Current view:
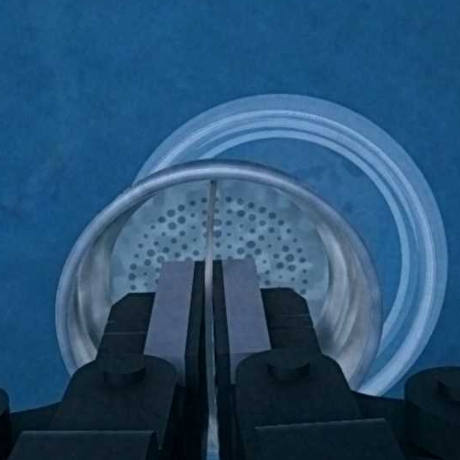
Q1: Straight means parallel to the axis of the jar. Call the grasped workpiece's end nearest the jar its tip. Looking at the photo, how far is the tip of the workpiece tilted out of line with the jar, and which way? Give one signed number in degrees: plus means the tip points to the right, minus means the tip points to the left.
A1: -6°

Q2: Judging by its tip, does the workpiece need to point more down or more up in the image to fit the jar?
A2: down

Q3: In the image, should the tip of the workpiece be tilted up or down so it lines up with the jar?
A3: down

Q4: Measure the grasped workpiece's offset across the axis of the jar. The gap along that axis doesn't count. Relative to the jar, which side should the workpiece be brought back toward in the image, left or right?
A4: Right

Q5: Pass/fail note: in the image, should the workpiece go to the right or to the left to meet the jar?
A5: To the right
